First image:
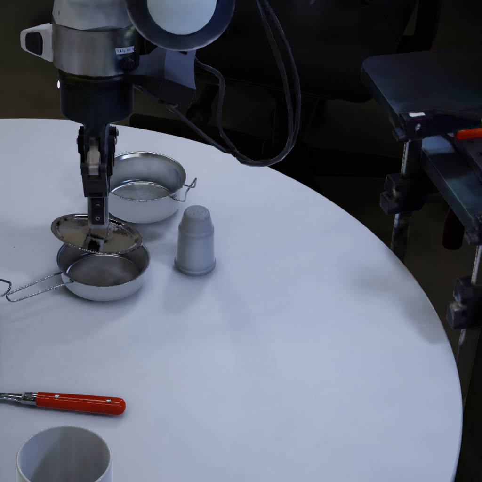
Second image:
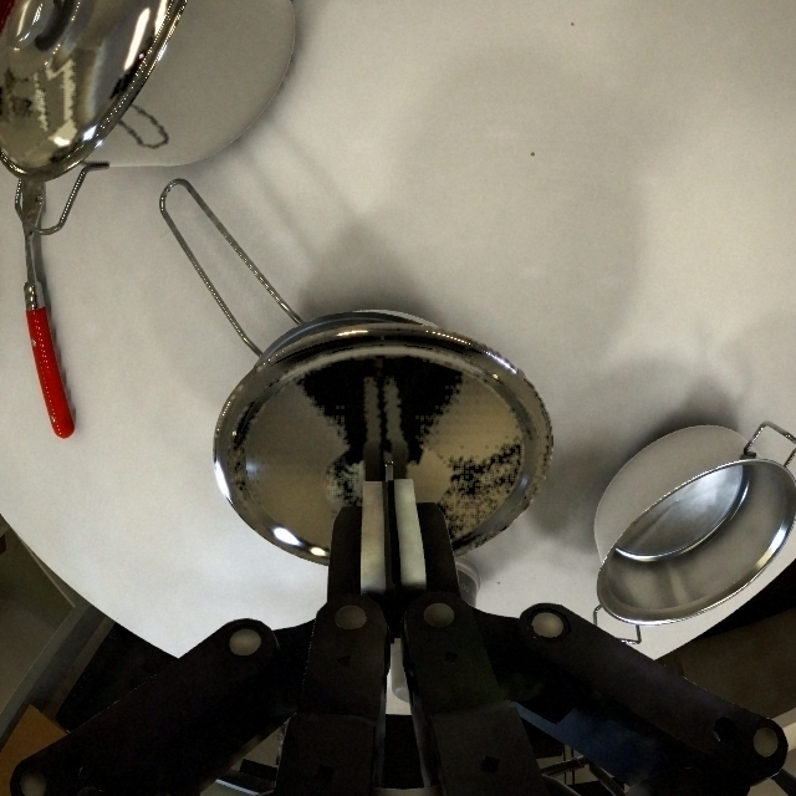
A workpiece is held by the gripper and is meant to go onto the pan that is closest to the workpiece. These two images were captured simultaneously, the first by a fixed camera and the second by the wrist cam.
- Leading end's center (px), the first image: (97, 234)
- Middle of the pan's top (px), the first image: (103, 257)
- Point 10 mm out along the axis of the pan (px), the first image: (103, 250)
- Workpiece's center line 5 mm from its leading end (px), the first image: (98, 229)
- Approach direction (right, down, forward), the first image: [-0.05, 0.80, 0.59]
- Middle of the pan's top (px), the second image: (369, 452)
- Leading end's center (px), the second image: (396, 479)
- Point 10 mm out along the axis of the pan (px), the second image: (363, 469)
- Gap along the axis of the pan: 21.8 mm
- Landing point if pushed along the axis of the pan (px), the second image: (406, 439)
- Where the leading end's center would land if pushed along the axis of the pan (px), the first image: (97, 250)
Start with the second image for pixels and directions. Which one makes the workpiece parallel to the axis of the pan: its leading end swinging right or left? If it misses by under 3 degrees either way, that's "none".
Right
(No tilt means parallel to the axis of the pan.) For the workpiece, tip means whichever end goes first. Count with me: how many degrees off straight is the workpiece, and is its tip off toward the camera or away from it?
5 degrees, toward the camera.
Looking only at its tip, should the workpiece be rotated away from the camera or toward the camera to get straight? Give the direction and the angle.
Away from the camera, 5°
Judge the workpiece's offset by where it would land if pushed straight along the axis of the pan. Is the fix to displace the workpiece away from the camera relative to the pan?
Yes
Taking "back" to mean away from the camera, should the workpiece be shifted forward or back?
back
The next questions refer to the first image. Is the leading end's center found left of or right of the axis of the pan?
Left
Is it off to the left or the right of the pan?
left
